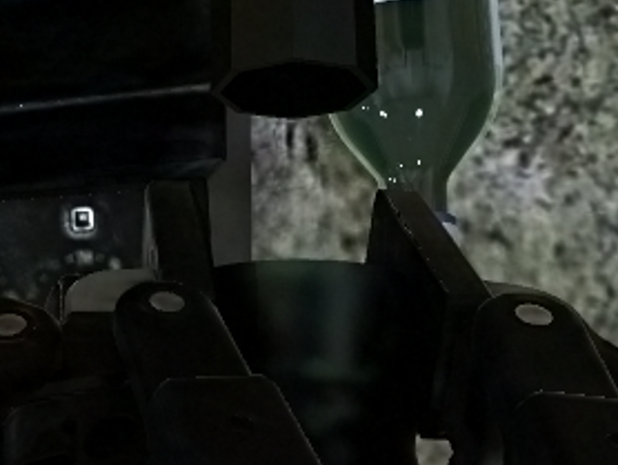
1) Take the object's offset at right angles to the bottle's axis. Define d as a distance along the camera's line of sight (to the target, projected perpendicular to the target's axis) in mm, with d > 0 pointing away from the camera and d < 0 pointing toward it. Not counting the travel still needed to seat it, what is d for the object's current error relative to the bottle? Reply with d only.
-1.7
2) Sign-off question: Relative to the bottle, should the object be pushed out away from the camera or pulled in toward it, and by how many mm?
Out away from the camera, 1.7 mm
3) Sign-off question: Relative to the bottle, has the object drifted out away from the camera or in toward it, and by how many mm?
In toward the camera, 1.7 mm
